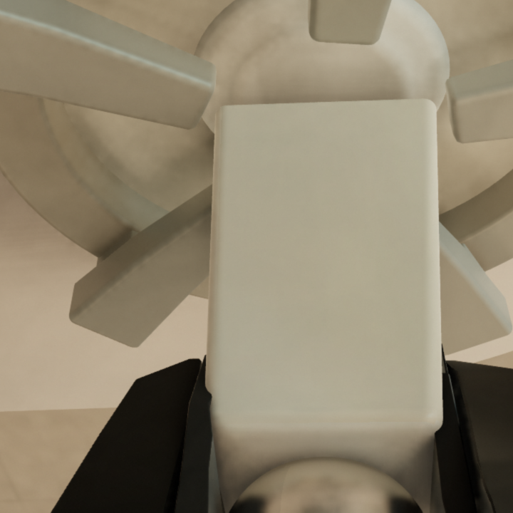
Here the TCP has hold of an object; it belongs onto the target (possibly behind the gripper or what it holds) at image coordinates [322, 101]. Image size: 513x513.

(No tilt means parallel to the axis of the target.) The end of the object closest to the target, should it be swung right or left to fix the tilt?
It should be swung left.
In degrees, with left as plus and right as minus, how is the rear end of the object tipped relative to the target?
+3°
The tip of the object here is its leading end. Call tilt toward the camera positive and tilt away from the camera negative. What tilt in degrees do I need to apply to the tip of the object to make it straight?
+7°
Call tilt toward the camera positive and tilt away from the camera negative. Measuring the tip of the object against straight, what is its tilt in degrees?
-7°
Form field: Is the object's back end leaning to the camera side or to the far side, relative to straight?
The back end leans 7° to the camera side.
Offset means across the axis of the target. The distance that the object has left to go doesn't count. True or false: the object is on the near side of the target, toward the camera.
False
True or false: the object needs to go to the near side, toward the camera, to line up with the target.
True
